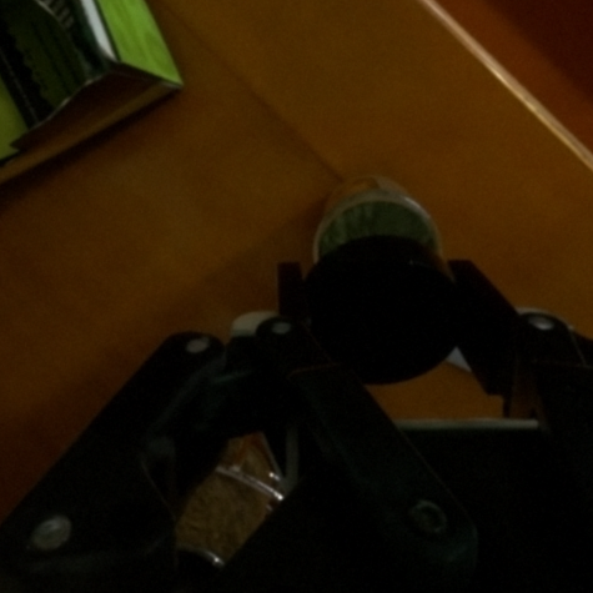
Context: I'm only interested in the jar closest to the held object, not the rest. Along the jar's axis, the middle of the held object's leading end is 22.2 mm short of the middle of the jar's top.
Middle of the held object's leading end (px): (376, 299)
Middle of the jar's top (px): (377, 255)
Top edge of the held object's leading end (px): (384, 234)
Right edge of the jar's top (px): (435, 257)
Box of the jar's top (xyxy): [321, 199, 435, 310]
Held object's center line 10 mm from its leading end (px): (382, 322)
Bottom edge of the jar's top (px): (376, 310)
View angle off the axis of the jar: 13°
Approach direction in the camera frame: [0.15, -0.11, 0.98]
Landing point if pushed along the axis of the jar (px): (373, 279)
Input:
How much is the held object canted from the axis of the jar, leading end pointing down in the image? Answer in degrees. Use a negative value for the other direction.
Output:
-22
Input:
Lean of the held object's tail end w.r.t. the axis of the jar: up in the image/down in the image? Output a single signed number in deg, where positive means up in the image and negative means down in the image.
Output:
-22
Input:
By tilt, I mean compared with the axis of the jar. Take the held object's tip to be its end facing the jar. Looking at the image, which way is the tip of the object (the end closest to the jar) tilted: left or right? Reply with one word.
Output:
left
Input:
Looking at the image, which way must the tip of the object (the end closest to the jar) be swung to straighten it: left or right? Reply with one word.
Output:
right
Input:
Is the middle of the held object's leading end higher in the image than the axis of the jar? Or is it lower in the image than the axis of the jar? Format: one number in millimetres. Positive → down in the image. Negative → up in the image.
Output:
8.3
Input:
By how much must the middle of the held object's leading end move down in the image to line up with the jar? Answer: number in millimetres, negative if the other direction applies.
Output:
-8.3
